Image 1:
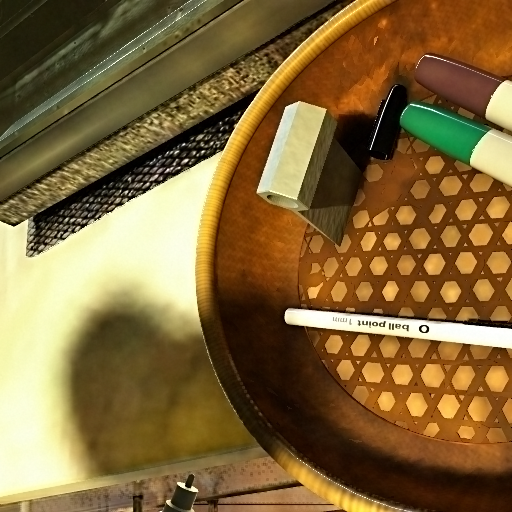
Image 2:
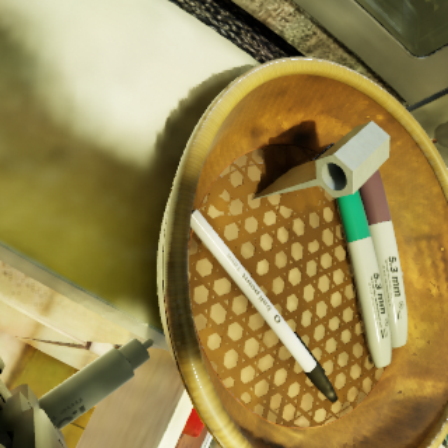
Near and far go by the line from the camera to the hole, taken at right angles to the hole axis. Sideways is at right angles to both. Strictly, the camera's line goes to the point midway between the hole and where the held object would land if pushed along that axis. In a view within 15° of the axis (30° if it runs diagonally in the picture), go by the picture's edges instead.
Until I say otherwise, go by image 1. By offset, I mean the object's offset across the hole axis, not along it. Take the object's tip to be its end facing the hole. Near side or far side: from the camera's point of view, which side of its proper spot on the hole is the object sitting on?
Near side

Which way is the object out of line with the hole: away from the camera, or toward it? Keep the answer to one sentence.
It is out of line toward the camera.
